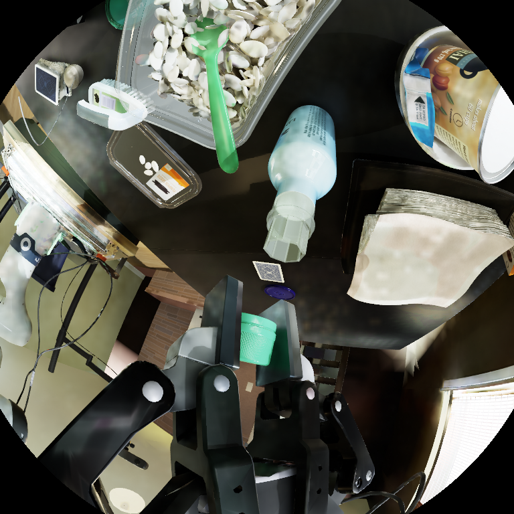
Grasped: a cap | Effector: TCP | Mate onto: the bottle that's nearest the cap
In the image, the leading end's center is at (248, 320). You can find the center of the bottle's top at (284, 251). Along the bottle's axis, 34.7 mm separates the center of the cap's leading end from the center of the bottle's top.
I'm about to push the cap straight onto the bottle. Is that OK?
No. Tilt the cap's rear end 4 deg to the left, pivoting on its leading end. Shift the cap 7 mm to the right and 8 mm nearer to the camera. Then slide it straight on.
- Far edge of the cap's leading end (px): (248, 325)
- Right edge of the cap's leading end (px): (276, 326)
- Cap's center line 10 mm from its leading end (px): (243, 341)
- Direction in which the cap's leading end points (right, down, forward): [0.20, -0.84, 0.50]
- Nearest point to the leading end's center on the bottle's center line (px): (266, 321)
